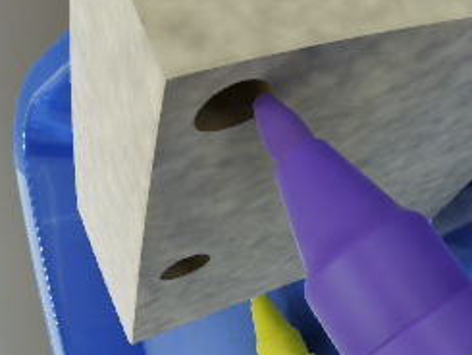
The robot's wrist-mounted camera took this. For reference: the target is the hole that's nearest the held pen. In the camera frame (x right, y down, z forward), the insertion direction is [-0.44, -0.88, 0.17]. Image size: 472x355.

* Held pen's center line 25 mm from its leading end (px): [402, 308]
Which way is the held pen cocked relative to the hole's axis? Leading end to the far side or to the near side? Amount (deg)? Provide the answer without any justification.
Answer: Far side, 5 deg
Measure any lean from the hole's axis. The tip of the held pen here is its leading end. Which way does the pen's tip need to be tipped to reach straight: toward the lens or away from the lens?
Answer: Toward the lens, by 5°.
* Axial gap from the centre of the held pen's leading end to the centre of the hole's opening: 0 mm
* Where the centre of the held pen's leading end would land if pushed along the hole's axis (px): [258, 94]
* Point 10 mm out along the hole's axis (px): [275, 193]
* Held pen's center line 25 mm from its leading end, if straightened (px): [373, 328]
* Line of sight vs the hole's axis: 63 deg
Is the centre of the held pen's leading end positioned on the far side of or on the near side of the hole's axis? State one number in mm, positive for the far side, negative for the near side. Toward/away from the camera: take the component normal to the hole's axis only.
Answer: 0
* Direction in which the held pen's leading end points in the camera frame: [-0.54, -0.80, 0.24]
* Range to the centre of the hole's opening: 6.9 cm
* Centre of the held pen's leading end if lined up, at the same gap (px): [235, 108]
